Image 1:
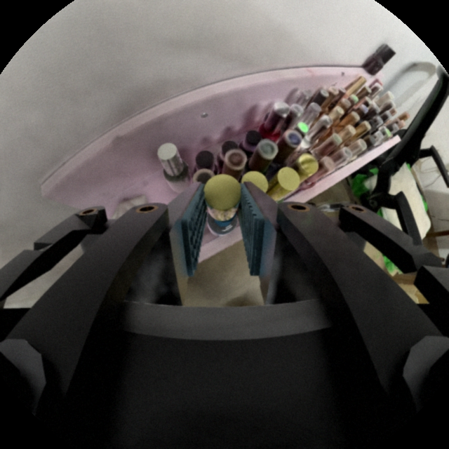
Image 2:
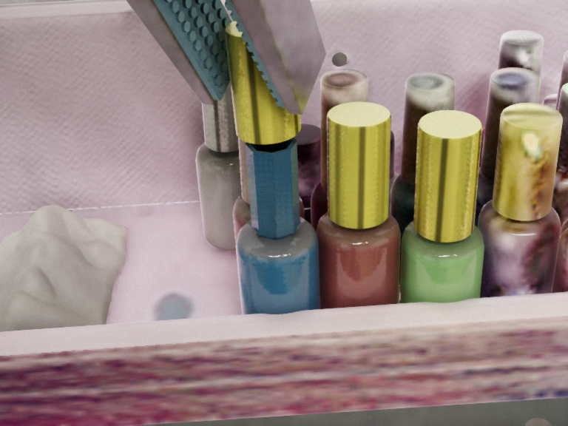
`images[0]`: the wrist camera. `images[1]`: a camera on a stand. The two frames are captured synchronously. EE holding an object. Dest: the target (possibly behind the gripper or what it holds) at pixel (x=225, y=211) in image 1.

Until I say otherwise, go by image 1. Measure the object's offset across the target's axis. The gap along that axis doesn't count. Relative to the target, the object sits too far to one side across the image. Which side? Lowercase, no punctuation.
left
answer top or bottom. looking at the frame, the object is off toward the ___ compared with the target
top
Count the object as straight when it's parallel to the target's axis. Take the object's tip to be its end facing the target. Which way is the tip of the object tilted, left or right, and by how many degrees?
Right, 3 degrees
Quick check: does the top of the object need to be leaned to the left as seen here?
No.
